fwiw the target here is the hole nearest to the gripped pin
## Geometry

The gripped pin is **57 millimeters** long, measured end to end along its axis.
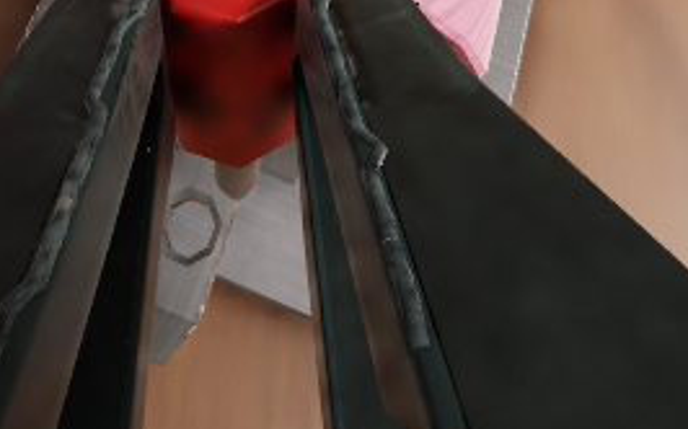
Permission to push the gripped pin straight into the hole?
No. Tilt the gripped pin's back end 16° down in the image, pivoting on its leading end. Shift the gripped pin 7 mm left and 3 mm down in the image. Then guide it straight in.
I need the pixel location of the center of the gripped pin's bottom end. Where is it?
x=237, y=190
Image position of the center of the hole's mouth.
x=187, y=225
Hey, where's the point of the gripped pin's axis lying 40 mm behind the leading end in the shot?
x=233, y=36
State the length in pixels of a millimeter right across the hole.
7.1
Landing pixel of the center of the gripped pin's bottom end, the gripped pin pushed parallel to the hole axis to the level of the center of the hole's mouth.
x=238, y=199
